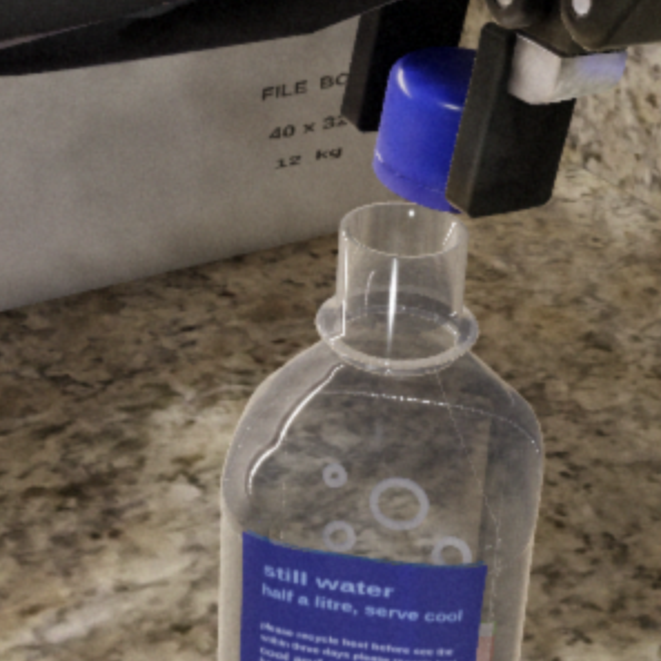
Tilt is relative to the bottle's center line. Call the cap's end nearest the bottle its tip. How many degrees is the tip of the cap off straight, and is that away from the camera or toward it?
2°, away from the camera

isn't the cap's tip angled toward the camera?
no

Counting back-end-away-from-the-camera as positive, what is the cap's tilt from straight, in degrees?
-2 degrees

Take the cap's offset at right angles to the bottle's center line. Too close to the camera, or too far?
Too far.

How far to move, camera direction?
7 mm toward the camera.

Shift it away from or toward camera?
Toward

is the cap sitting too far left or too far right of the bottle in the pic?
too far right

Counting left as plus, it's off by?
-8 mm

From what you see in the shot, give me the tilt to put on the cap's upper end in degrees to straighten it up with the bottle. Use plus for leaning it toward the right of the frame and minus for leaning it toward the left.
-5°
